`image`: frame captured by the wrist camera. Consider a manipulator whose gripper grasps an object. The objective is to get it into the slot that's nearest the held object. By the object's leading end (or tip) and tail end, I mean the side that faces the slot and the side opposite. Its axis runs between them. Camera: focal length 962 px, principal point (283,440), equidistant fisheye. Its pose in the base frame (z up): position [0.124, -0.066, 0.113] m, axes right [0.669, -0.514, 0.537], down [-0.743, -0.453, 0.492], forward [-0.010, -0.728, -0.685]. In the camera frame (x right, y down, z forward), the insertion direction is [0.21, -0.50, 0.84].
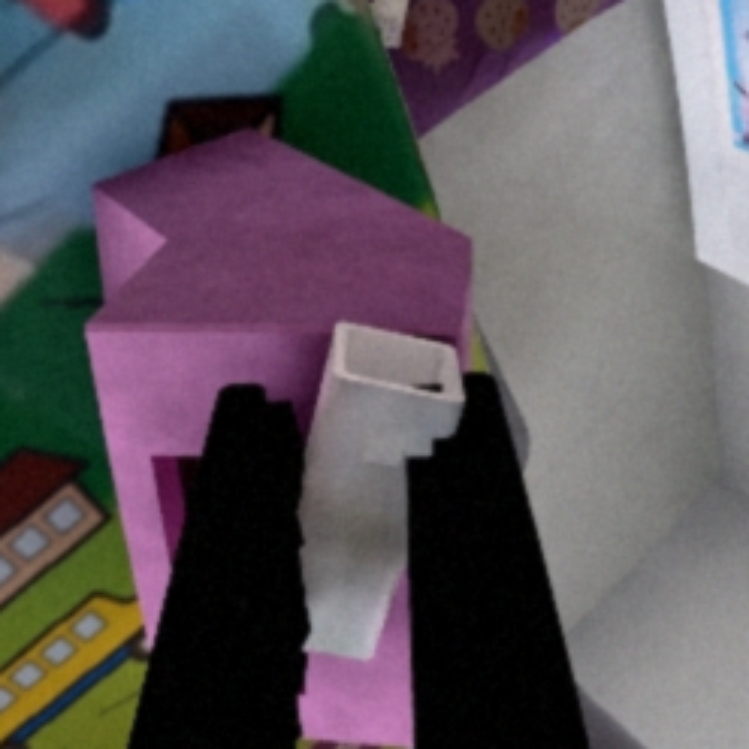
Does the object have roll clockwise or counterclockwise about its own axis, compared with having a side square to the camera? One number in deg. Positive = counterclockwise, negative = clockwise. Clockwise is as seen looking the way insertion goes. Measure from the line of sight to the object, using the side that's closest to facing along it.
-13

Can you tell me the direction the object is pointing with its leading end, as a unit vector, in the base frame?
[0.42, -0.43, -0.80]

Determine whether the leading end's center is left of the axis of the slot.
no

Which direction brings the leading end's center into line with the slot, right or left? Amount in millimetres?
left, 7.1 mm

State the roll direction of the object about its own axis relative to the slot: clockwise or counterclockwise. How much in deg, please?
clockwise, 16 deg

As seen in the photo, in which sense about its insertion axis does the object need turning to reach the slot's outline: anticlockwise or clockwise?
anticlockwise

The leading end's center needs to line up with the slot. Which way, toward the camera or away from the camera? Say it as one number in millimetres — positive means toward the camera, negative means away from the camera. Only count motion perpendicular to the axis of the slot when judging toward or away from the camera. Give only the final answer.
-20.6

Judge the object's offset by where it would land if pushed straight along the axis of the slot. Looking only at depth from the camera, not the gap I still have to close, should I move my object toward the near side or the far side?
Toward the far side.

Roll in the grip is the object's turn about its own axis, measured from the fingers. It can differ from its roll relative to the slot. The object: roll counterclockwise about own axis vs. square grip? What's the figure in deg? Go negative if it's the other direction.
-16

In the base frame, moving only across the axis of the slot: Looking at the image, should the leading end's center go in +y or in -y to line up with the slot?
-y

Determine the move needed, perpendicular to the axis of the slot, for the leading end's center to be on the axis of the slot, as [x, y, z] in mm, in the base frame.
[-18.7, -8.5, -7.3]

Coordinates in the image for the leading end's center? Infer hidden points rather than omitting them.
(358,469)

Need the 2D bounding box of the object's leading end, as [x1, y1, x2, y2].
[275, 320, 454, 593]

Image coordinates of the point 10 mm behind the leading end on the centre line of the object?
(357,539)

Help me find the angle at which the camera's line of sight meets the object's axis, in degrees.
32 deg

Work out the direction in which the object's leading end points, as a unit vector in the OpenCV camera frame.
[0.07, -0.51, 0.86]

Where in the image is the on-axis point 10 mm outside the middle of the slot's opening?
(209,650)

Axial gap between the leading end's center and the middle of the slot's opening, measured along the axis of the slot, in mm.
4.0 mm

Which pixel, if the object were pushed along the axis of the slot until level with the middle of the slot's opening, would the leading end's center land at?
(365,445)

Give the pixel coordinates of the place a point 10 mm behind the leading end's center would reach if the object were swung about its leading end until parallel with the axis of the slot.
(339,537)

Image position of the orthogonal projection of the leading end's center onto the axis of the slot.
(225,610)
